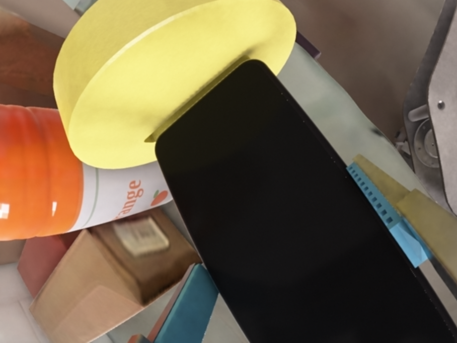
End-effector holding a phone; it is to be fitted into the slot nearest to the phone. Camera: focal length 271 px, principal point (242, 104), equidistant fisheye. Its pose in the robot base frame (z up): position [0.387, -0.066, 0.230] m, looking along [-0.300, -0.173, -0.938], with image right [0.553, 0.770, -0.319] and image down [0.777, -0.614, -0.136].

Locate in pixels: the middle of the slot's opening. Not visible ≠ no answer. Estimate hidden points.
(194, 102)
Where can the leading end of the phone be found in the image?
(202, 101)
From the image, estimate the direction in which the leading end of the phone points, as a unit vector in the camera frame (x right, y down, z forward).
[-0.48, -0.71, 0.52]
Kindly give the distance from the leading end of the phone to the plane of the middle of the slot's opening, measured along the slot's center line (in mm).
6.0 mm
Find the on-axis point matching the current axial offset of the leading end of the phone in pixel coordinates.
(199, 110)
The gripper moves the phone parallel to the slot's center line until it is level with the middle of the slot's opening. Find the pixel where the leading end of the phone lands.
(196, 93)
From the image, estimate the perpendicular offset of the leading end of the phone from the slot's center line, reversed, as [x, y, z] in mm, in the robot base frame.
[0.0, -6.4, -7.3]
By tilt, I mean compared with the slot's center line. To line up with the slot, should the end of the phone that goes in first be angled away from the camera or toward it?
toward
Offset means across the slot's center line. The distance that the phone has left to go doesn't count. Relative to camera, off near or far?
Near
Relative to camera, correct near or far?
Far
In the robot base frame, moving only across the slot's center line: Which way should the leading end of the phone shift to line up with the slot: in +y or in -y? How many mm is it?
-y, 6.4 mm
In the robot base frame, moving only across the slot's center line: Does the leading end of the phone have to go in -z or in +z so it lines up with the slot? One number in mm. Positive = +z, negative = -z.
-7.3
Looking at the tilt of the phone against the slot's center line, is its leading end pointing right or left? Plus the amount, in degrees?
Right, 3°
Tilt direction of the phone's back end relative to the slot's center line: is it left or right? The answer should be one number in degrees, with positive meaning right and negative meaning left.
-3
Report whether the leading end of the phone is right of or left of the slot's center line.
Right
